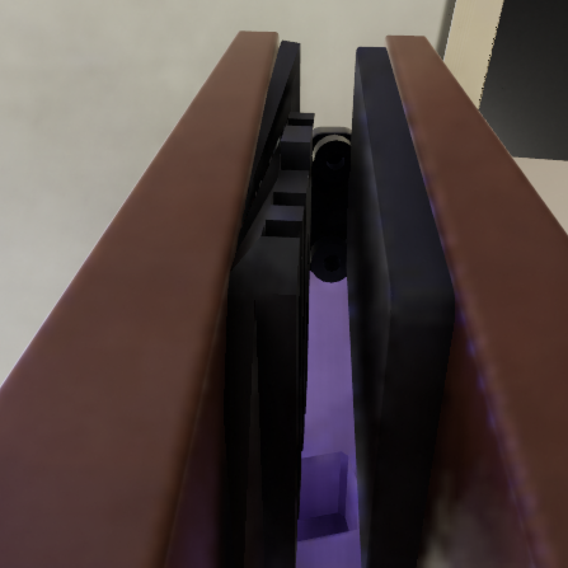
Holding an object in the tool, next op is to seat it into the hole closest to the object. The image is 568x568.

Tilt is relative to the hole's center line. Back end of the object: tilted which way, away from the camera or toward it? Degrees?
Away from the camera, 3°

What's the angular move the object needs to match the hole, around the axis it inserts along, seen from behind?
9 degrees counterclockwise

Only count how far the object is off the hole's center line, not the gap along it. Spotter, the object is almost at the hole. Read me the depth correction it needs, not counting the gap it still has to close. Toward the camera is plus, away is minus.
+3.5 mm

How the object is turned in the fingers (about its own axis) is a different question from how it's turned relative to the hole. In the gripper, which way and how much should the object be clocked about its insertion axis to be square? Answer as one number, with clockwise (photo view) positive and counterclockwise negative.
5°

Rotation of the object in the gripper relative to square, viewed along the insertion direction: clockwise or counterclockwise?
Counterclockwise

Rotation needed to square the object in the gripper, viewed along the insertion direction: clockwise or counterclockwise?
Clockwise
